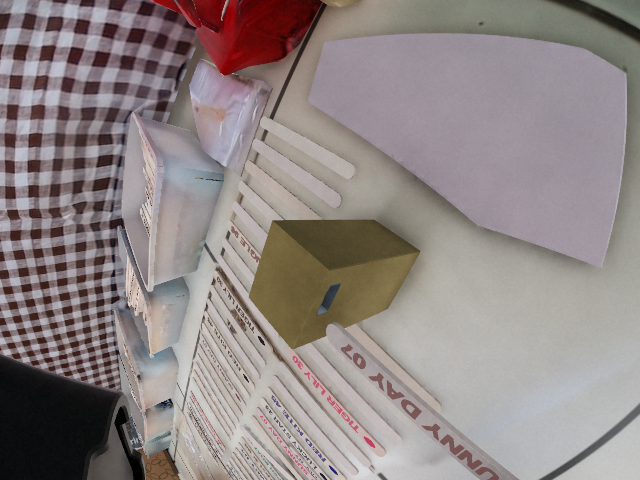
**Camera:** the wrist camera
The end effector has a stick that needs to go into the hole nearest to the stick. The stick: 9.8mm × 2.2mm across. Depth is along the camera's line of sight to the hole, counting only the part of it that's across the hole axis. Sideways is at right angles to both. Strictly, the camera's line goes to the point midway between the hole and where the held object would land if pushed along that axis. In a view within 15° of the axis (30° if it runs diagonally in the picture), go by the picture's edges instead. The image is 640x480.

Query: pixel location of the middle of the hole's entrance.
(328, 299)

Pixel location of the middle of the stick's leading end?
(328, 327)

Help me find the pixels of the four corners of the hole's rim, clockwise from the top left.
(329, 286), (340, 283), (327, 311), (316, 315)

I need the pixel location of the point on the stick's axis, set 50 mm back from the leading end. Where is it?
(431, 423)

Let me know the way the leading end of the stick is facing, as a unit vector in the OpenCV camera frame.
[-0.62, -0.48, 0.62]

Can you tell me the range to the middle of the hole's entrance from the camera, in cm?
11.3 cm

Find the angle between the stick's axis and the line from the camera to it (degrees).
64°

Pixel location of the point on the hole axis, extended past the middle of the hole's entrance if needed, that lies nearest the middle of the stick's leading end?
(341, 311)

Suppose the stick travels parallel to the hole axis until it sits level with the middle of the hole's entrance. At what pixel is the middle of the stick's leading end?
(315, 314)

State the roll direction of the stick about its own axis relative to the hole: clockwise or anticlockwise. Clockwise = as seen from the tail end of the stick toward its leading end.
Anticlockwise

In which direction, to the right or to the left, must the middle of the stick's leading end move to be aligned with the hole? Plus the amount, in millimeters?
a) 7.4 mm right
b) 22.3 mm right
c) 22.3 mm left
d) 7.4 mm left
a

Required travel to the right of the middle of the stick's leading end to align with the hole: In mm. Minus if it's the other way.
7.4

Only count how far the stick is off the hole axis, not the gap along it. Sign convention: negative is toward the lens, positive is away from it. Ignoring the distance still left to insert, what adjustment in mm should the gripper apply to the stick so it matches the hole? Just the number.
-1.4

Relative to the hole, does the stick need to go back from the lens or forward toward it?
Forward toward the lens, 1.4 mm.

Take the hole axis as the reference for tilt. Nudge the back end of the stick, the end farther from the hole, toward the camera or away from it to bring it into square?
Away from it

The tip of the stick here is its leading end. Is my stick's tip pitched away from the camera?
Yes.
